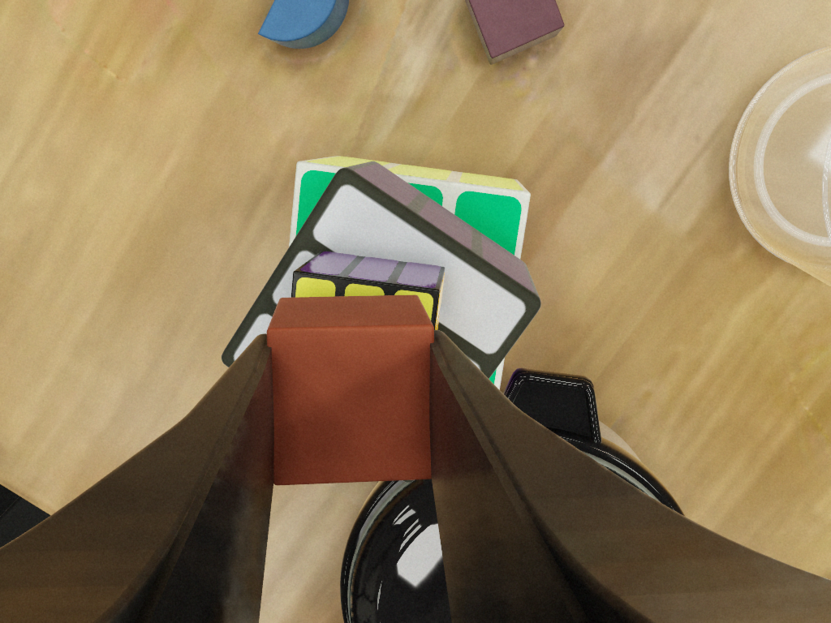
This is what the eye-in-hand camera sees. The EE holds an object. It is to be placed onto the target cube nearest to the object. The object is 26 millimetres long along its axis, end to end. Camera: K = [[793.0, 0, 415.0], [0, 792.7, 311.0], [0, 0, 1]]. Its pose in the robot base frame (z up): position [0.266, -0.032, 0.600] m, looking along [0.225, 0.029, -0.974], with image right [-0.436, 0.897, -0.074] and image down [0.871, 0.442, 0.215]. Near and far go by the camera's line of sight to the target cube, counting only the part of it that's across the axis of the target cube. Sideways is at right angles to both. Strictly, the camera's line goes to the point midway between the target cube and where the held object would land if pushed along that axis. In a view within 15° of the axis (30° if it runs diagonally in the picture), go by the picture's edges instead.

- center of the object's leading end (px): (350, 362)
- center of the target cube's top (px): (358, 351)
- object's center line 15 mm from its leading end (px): (351, 386)
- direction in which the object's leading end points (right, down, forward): [-0.09, -0.21, 0.97]
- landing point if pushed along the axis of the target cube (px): (356, 352)

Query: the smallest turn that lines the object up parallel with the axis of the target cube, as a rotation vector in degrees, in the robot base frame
[8, 5, 0]

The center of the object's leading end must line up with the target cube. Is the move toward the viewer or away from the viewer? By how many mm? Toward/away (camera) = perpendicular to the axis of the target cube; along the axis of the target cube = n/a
0 mm

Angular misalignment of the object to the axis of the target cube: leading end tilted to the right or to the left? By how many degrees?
8 deg left

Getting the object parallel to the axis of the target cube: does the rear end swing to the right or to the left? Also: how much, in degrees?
8 deg left

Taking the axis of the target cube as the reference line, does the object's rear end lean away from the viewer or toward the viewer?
toward

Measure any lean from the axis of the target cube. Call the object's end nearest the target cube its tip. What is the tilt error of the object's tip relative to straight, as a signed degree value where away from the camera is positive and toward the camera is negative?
+5°

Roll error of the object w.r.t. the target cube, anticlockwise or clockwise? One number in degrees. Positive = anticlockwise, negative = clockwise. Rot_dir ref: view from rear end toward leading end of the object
7

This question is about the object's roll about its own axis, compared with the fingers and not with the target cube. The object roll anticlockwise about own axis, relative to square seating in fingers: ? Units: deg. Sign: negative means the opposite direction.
0

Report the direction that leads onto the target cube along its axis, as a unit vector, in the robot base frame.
[0.00, 0.00, -1.00]

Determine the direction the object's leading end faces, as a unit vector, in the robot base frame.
[0.08, -0.14, -0.99]
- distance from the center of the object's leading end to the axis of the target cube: 0 mm
